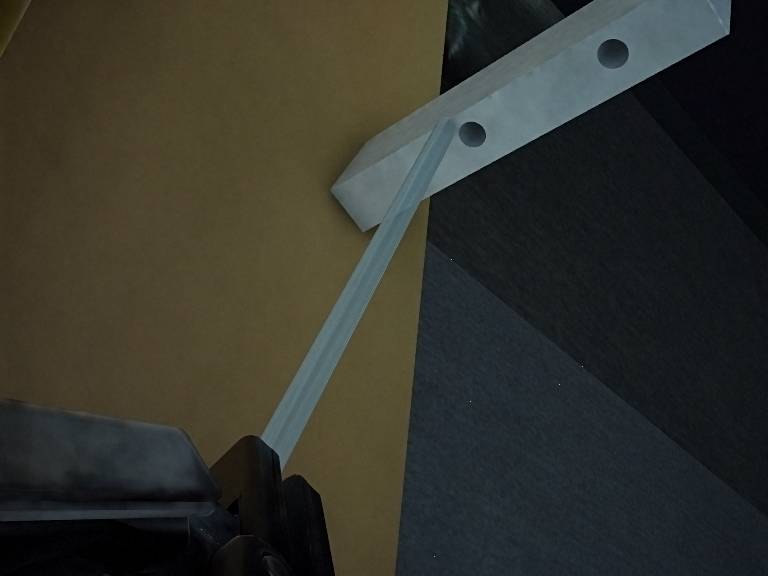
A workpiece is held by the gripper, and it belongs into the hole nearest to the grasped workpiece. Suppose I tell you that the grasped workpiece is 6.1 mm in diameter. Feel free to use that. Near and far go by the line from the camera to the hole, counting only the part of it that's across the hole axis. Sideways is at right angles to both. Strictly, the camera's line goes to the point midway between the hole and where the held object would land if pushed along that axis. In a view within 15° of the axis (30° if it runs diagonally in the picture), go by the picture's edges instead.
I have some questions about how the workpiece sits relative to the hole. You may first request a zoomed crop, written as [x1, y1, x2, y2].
[400, 80, 520, 200]
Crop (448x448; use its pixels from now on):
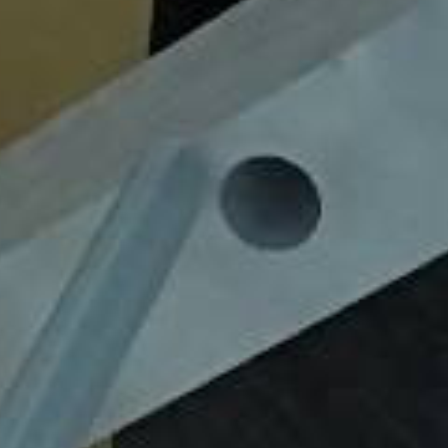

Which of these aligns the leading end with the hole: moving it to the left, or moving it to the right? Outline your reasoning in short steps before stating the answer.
Leading end at (175, 174), hole at (270, 203)
Gap along the axis ≈ 0.2 mm
Pushed straight in, it lands at (176, 173)
Its miss has a component of 96.4 px to the left
Scale that way ≈ 12.81 px/mm
Offset = 96.4 / 12.81 = 7.5 mm
Answer: Right

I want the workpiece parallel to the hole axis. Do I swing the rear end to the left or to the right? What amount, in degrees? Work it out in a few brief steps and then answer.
Leading end at (175, 174)
30 mm back along its center line: (77, 356)
If it were straight, that would be at (64, 352)
The difference has a component of 13.3 px to the right
At about 14.04 px/mm, that's 13.3 / 14.04 = 0.9 mm
Its rear end leans asin(0.9 / 30) = 2° that way, so its leading end points to the left
Answer: Left, 2°
